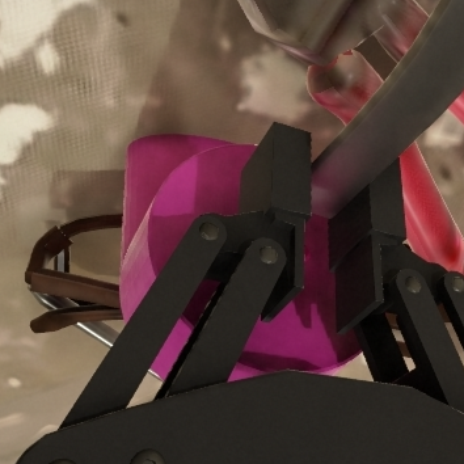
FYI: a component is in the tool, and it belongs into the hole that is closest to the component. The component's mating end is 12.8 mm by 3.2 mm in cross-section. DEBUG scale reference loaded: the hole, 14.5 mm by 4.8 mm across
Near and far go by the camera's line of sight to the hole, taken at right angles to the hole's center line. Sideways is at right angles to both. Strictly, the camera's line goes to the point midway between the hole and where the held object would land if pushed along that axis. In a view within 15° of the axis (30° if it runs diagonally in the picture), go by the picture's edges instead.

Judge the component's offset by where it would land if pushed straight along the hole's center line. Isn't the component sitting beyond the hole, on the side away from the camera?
Yes
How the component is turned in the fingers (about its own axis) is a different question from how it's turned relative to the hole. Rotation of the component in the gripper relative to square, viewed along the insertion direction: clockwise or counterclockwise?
Clockwise
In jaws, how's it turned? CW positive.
+4°
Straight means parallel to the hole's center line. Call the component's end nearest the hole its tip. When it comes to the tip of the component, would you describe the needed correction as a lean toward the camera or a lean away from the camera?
Toward
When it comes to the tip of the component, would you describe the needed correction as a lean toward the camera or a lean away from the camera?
Toward
